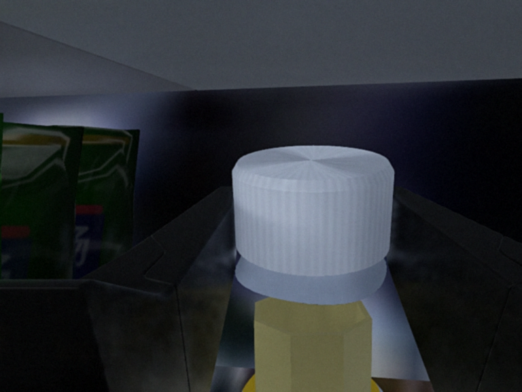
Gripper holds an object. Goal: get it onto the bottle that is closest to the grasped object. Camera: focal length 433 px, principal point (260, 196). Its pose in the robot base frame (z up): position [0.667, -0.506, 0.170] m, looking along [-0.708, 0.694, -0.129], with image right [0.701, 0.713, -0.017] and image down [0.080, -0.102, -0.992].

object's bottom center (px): (310, 264)
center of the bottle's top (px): (310, 310)
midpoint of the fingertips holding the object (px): (302, 206)
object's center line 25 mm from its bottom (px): (311, 166)
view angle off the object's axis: 63°
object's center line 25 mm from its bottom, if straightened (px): (310, 163)
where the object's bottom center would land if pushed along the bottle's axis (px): (311, 315)
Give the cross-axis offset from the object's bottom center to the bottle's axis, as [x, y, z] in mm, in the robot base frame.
[-2.3, 2.8, 0.0]
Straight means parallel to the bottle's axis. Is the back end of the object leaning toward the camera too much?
Yes
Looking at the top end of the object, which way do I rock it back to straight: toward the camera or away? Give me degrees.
Away from the camera, 10°
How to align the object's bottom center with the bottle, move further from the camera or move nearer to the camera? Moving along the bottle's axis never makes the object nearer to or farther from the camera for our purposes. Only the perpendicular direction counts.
further
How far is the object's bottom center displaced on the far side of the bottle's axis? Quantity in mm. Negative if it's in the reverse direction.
-3.6
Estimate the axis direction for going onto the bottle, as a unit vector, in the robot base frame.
[0.00, 0.00, -1.00]
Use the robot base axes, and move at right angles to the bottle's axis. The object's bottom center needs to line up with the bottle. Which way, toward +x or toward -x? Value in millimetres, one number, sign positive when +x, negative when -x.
-2.3
